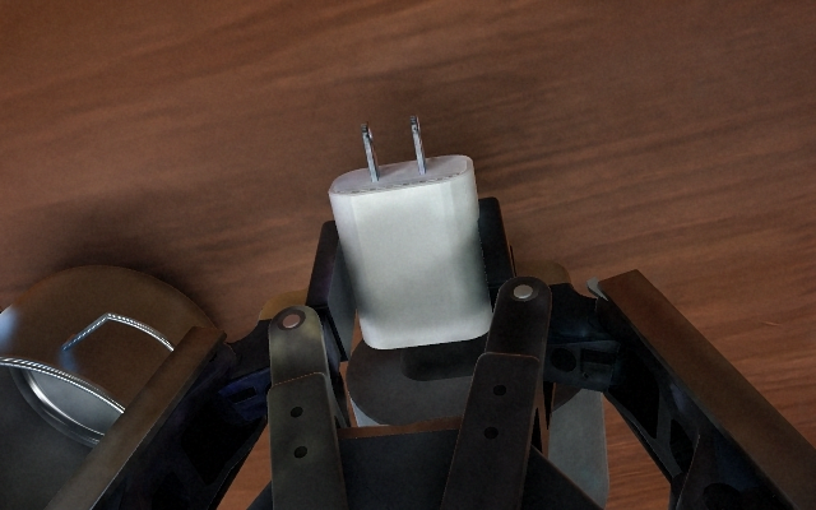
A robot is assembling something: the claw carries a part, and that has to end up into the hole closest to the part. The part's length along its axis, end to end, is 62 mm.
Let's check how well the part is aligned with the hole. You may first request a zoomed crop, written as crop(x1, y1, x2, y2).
crop(200, 30, 620, 450)
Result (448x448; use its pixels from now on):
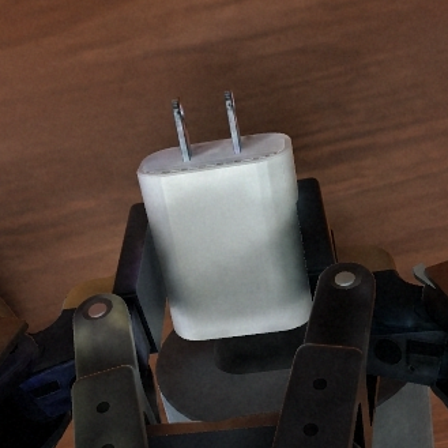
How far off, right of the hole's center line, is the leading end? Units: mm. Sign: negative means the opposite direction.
-10.0
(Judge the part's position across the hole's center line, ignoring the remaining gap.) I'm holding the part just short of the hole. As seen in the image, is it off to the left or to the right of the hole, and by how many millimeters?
To the left, 10.0 mm
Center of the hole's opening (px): (285, 340)
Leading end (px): (244, 313)
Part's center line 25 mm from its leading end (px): (228, 232)
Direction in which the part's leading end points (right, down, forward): [0.18, 0.90, 0.40]
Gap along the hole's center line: 11.6 mm
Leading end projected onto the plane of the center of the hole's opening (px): (251, 348)
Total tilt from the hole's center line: 2 degrees
